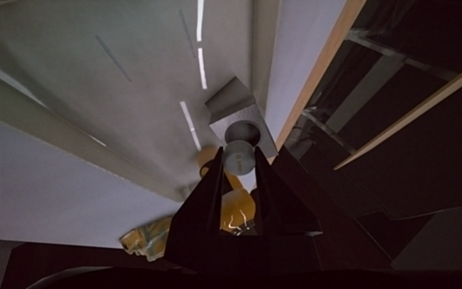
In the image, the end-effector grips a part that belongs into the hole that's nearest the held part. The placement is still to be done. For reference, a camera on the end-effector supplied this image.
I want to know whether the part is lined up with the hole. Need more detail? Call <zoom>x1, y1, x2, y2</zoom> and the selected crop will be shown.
<zoom>200, 100, 300, 200</zoom>
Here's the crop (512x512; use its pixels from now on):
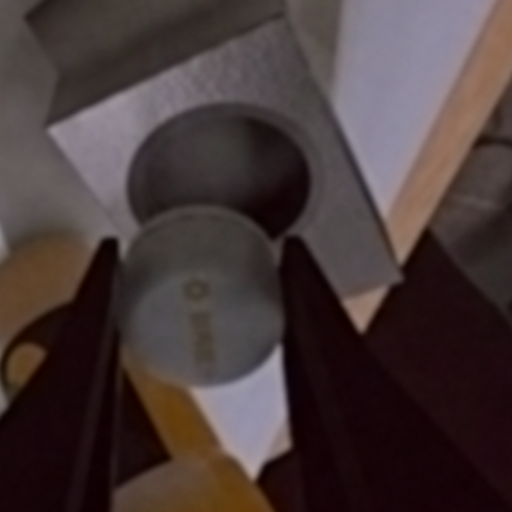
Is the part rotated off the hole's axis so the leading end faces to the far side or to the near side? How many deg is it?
Far side, 6°
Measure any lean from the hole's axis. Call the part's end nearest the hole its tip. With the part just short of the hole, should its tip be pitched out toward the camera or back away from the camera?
Out toward the camera
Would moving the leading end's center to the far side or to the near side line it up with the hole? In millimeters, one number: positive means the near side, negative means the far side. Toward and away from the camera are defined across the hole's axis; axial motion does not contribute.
+7.8
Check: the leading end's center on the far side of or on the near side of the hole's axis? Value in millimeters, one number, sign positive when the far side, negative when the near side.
+7.8
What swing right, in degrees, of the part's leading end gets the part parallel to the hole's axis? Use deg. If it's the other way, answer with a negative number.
+1
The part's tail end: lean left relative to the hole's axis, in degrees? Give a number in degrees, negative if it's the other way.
-1
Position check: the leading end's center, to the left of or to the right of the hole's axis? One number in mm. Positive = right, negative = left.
-6.2
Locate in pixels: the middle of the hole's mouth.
(224, 189)
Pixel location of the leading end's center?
(198, 269)
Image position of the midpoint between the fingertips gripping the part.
(200, 254)
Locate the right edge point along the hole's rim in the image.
(311, 185)
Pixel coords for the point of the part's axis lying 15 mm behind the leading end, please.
(201, 317)
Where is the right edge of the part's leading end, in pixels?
(276, 265)
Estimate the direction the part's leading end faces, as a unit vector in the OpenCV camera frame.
[0.01, -0.54, 0.84]
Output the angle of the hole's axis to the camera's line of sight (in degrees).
36°
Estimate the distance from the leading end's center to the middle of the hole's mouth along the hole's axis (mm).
16.4 mm
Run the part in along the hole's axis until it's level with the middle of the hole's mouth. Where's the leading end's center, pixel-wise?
(197, 220)
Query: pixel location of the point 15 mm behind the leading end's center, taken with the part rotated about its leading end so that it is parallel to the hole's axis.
(200, 323)
